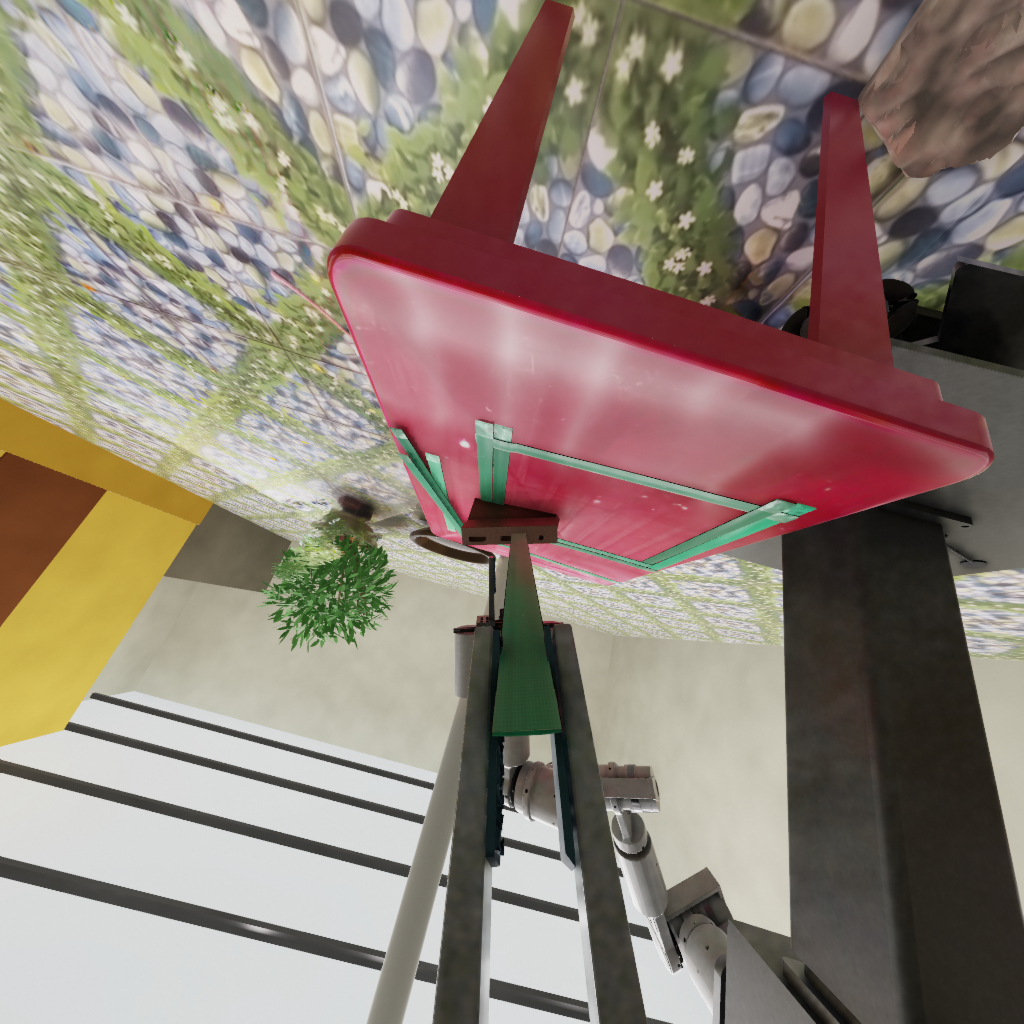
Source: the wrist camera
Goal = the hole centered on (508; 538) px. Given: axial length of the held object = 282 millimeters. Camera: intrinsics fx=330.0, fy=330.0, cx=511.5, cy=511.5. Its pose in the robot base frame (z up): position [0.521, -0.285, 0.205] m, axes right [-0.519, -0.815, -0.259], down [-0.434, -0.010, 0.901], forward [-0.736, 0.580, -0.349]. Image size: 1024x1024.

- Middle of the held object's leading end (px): (518, 534)
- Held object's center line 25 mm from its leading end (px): (518, 537)
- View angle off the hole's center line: 19.2°
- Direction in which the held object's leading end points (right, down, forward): [0.01, -0.09, 1.00]

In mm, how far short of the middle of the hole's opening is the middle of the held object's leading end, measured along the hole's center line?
Hard to tell at this size: about 21 to 60 mm. A closer look would help.
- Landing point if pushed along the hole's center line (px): (520, 526)
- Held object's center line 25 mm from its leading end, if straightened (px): (516, 541)

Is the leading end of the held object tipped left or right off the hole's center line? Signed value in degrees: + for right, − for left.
-2.0

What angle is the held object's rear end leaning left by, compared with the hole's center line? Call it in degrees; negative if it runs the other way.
-2.0

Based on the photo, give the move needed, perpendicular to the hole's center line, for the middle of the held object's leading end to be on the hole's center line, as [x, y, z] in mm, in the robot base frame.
[-2.5, 13.2, 14.2]

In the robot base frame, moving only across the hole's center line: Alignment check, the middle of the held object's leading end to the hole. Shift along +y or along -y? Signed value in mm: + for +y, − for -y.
13

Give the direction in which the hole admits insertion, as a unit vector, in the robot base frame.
[-0.66, 0.49, -0.57]

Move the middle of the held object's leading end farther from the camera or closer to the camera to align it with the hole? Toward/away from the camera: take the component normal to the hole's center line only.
Farther

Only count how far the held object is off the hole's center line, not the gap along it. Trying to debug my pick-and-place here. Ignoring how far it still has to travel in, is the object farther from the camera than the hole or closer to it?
Closer

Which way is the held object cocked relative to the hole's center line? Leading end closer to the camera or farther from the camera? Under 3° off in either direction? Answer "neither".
Farther

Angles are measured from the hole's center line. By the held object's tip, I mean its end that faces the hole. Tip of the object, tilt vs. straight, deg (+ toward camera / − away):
-9.5°
